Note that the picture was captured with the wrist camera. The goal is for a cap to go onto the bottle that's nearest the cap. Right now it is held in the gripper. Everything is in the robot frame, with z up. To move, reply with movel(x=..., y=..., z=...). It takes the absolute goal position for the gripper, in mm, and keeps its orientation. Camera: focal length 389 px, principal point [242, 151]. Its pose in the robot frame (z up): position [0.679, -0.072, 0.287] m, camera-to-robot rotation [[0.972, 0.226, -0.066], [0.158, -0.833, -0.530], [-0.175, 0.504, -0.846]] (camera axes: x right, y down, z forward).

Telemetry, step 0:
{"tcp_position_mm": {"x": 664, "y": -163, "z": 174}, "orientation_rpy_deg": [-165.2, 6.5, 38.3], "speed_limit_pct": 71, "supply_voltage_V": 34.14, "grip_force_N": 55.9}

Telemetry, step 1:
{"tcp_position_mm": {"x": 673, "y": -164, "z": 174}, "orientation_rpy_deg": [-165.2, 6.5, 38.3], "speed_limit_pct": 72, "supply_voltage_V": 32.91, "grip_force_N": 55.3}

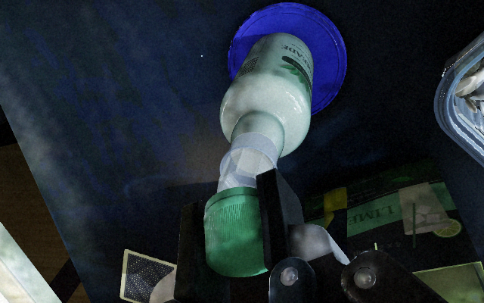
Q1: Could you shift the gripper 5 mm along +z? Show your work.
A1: Now at {"x": 673, "y": -164, "z": 174}
Move by {"x": 0, "y": 0, "z": 5}
x: 673 + 0 = 673
y: -164 + 0 = -164
z: 174 + 5 = 179
Answer: movel(x=673, y=-164, z=179)
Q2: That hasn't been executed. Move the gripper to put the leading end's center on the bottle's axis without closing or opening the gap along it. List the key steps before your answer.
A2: Now at {"x": 673, "y": -164, "z": 174}
Move by {"x": -1, "y": 0, "z": 0}
x: 673 - 1 = 672
y: -164 + 0 = -164
z: 174 + 0 = 174
Answer: movel(x=672, y=-164, z=174)
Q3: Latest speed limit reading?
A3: 72%
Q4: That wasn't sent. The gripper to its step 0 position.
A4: movel(x=664, y=-163, z=174)
